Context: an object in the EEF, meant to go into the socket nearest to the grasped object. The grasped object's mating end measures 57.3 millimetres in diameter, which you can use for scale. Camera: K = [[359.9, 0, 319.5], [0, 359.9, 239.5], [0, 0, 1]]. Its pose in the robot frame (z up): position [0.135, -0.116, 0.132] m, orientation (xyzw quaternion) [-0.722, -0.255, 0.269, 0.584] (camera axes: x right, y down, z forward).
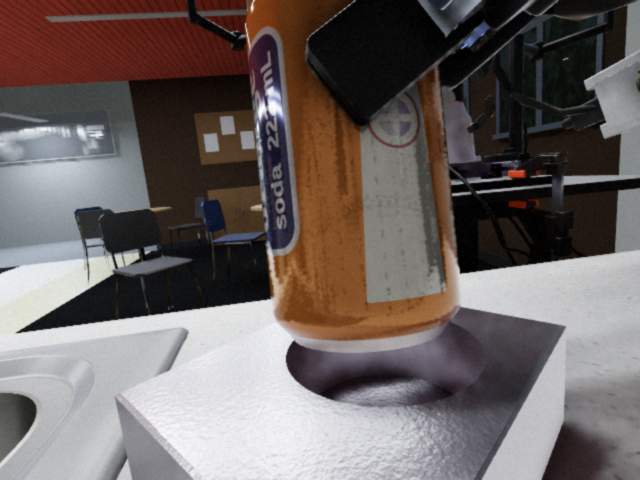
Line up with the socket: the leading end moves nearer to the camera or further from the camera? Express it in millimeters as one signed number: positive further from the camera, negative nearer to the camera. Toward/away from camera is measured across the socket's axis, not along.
2

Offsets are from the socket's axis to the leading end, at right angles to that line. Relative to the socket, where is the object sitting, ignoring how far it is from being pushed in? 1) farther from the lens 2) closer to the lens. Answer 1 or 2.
2

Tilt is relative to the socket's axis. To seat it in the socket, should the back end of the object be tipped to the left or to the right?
right

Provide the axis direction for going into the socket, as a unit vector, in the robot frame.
[0.00, 0.00, -1.00]

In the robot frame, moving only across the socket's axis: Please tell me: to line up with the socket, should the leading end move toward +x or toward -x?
+x

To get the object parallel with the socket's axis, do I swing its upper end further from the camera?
no

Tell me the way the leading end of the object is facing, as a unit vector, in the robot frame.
[0.13, -0.12, -0.98]

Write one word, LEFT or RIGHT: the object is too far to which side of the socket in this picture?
LEFT

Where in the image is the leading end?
[367, 330]

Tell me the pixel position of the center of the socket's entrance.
[381, 346]

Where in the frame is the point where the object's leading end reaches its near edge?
[366, 355]

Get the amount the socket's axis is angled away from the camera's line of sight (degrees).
63 deg

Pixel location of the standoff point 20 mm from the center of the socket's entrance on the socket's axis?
[377, 286]

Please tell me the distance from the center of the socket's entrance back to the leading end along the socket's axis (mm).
7 mm

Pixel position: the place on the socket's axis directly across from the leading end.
[379, 326]

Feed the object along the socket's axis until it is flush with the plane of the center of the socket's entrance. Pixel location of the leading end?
[368, 350]

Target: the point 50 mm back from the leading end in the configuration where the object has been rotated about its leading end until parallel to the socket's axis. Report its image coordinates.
[355, 167]
